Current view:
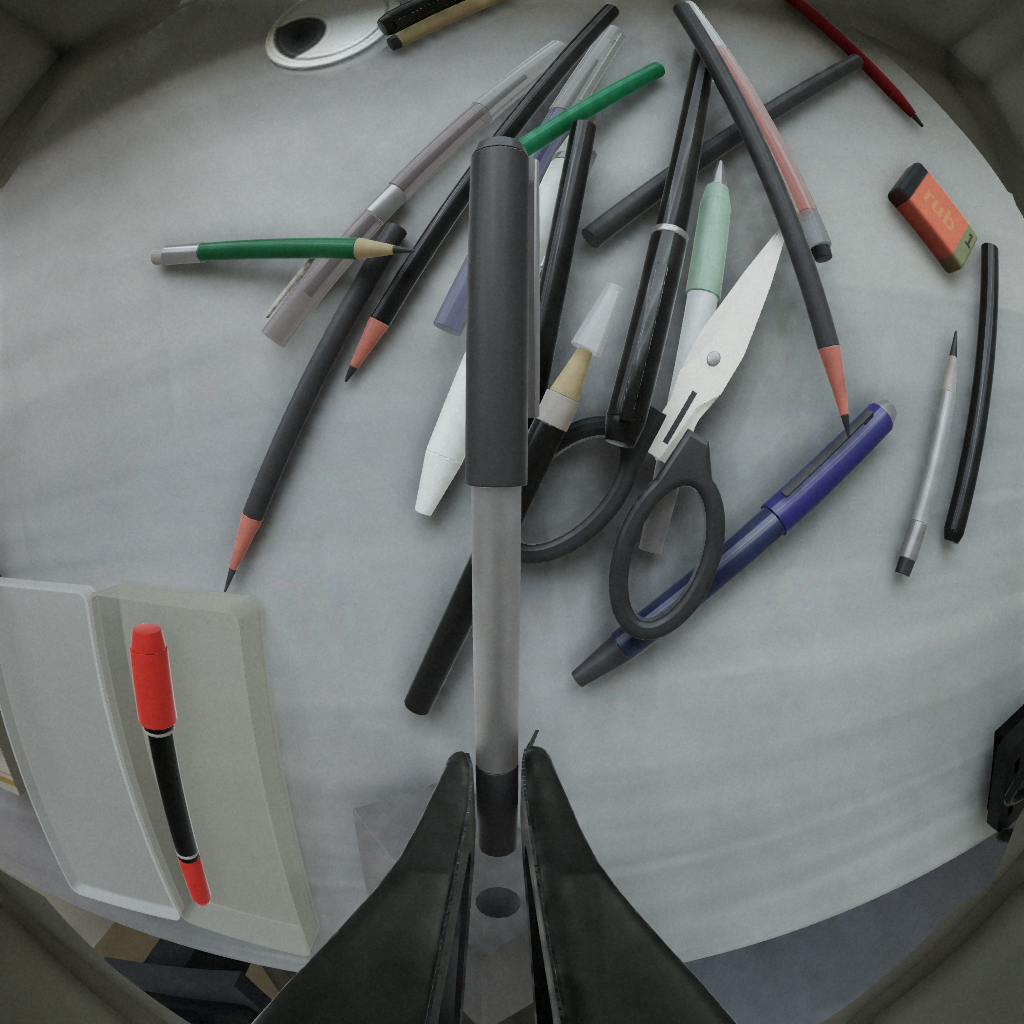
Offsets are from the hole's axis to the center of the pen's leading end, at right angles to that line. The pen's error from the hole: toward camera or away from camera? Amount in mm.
Toward camera, 4.0 mm.
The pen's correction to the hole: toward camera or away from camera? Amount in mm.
Away from camera, 4.0 mm.
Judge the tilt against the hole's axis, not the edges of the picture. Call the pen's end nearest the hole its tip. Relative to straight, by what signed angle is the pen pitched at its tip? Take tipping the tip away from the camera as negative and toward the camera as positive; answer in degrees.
-3.2°
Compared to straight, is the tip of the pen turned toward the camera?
No
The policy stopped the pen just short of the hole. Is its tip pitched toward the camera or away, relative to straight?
Its tip is pitched away from the camera.
